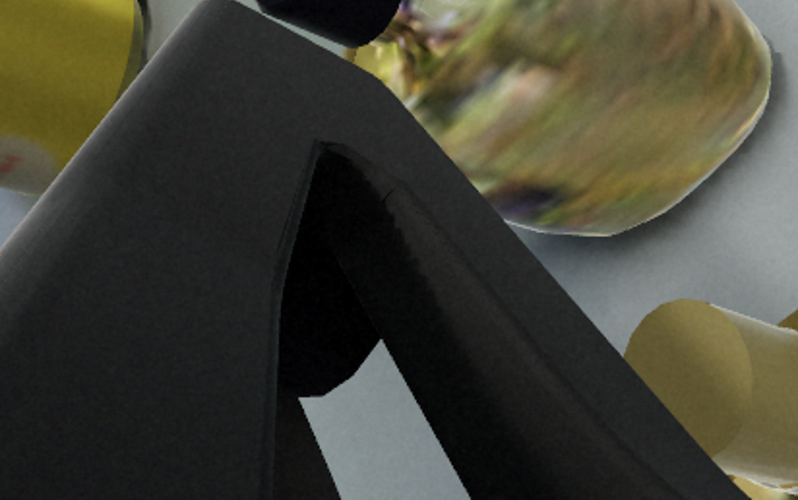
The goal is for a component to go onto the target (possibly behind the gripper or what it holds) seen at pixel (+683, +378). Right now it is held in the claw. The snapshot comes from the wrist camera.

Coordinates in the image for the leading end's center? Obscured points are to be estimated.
[342, 280]
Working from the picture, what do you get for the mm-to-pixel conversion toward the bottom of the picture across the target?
14.2
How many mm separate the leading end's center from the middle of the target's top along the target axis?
30.2 mm
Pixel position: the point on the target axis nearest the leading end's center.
[381, 290]
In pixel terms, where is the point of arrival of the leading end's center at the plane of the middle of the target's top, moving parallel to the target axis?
[640, 366]
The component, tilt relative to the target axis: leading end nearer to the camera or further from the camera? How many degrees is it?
7.5 deg nearer
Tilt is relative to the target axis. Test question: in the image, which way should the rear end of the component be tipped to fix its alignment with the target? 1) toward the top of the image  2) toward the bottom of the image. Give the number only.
2
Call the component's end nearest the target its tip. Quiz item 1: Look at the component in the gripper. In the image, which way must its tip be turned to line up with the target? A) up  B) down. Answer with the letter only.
A
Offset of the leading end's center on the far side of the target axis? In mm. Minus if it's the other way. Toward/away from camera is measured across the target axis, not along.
4.0
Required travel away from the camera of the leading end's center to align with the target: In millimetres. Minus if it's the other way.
-4.0
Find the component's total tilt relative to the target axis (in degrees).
9.6
